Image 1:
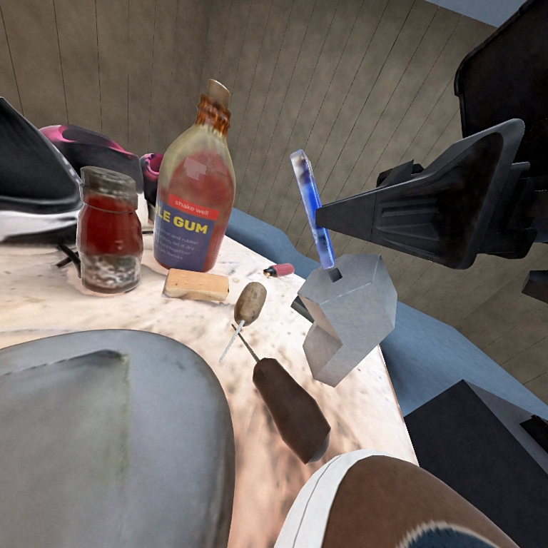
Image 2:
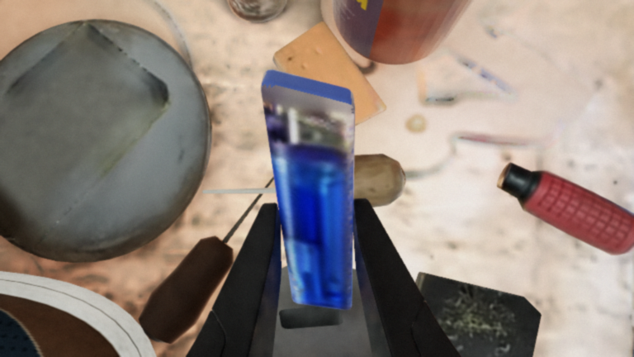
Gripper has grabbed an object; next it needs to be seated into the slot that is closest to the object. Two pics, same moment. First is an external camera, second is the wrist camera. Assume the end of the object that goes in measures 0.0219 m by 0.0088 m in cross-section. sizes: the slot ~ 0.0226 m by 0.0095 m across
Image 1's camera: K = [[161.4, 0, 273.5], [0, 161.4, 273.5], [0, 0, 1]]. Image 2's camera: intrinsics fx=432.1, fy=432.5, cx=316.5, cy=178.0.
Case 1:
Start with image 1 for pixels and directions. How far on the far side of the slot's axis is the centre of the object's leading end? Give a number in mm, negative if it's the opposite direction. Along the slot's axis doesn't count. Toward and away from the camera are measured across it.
+4.5

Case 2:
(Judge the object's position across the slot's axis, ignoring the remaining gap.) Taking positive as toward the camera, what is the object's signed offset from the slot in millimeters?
-4.5 mm

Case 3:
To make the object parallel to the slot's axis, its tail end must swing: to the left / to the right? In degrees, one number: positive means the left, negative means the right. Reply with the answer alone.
+12

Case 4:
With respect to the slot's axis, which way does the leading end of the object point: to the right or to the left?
Left

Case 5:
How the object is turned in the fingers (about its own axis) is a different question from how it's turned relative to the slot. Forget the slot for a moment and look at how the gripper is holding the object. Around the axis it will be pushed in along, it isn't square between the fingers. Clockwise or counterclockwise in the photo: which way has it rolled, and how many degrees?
clockwise, 12 degrees

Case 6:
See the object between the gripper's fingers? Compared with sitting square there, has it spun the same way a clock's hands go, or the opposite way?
It has spun the same way as a clock's hands, by 12°.

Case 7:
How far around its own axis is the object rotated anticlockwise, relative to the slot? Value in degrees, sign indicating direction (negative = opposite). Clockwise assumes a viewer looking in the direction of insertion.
-14

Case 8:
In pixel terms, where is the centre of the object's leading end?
(329, 264)

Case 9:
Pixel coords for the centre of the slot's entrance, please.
(334, 274)

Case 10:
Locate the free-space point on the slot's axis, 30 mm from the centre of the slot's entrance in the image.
(317, 243)

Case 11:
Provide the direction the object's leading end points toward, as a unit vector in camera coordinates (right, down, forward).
[0.36, 0.88, 0.32]

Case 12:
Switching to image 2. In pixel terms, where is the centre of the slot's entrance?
(310, 317)

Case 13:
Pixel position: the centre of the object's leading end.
(321, 298)

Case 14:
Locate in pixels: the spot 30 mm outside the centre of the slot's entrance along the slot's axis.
(303, 248)

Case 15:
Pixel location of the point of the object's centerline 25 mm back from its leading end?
(318, 249)

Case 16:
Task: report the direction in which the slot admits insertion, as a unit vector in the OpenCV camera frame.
[0.07, 0.89, 0.46]

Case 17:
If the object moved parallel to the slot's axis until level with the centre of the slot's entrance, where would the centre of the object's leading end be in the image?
(323, 316)

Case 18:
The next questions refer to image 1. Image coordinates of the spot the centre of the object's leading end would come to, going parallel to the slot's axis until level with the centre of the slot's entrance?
(333, 272)
